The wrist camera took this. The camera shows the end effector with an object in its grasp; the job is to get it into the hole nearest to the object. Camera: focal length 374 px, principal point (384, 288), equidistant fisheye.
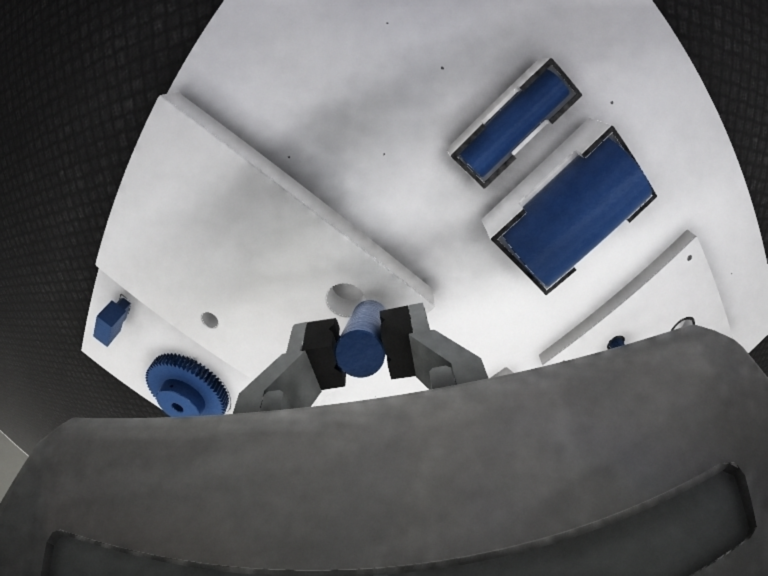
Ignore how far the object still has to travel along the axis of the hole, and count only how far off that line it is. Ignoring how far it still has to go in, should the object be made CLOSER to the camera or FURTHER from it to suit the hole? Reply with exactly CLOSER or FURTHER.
CLOSER

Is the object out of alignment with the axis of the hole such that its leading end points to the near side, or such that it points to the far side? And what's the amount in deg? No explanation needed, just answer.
23.1° to the far side

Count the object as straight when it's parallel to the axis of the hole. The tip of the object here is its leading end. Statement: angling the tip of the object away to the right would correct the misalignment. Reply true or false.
false

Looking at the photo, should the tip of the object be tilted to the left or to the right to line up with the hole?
To the left.

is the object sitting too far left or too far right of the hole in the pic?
too far right

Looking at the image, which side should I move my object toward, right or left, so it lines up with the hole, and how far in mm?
Left, 11.8 mm
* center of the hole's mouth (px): (345, 301)
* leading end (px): (370, 317)
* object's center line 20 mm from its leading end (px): (366, 329)
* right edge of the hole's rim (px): (365, 304)
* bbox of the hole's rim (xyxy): [325, 284, 365, 317]
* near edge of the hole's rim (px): (348, 284)
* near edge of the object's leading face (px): (374, 300)
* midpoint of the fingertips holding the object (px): (362, 327)
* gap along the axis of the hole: 6.9 mm
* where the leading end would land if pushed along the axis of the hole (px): (371, 308)
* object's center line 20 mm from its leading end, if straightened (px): (366, 348)
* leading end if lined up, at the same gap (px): (343, 310)
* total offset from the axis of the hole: 11.9 mm
